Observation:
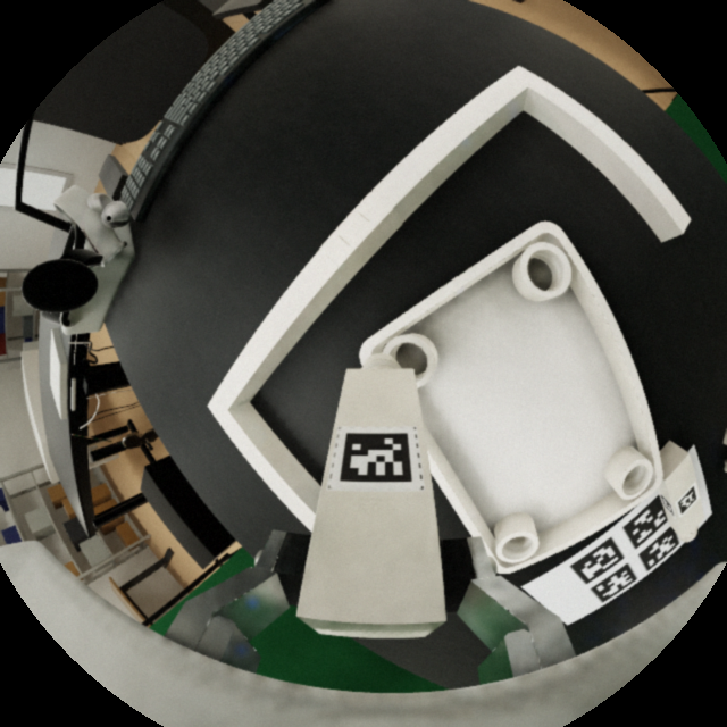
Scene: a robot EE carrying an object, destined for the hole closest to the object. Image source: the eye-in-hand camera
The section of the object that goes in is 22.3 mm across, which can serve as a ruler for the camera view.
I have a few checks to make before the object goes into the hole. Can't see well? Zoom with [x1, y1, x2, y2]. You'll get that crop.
[250, 260, 460, 470]
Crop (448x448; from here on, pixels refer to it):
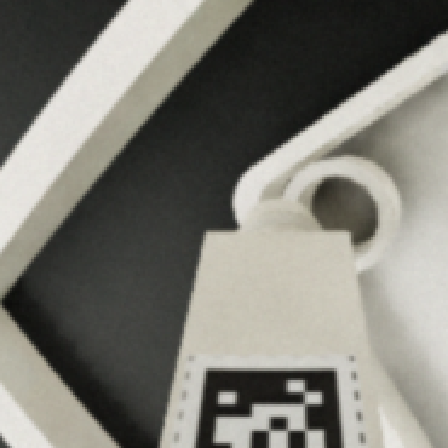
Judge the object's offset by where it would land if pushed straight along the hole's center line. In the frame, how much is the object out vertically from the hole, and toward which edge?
1.5 mm, toward the bottom edge
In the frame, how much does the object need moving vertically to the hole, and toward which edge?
1.5 mm, toward the top edge
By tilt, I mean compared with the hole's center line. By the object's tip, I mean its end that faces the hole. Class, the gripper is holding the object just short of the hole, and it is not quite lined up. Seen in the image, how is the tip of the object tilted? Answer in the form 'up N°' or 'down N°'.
up 21°
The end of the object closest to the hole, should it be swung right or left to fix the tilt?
It should be swung right.
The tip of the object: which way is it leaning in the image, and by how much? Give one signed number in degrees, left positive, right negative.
14°
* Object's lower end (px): [279, 231]
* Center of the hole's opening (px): [336, 219]
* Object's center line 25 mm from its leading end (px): [278, 287]
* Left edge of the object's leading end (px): [240, 234]
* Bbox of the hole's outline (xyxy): [293, 175, 379, 263]
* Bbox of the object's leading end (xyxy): [239, 196, 318, 264]
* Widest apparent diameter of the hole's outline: 88 px
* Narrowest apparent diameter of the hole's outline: 85 px
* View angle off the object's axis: 30°
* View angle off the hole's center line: 12°
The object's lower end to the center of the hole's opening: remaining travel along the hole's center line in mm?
Unclear when looking along the axis: roughly 2 to 20 mm. A side view would help.
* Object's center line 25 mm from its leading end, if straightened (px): [248, 248]
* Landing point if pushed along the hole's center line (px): [293, 223]
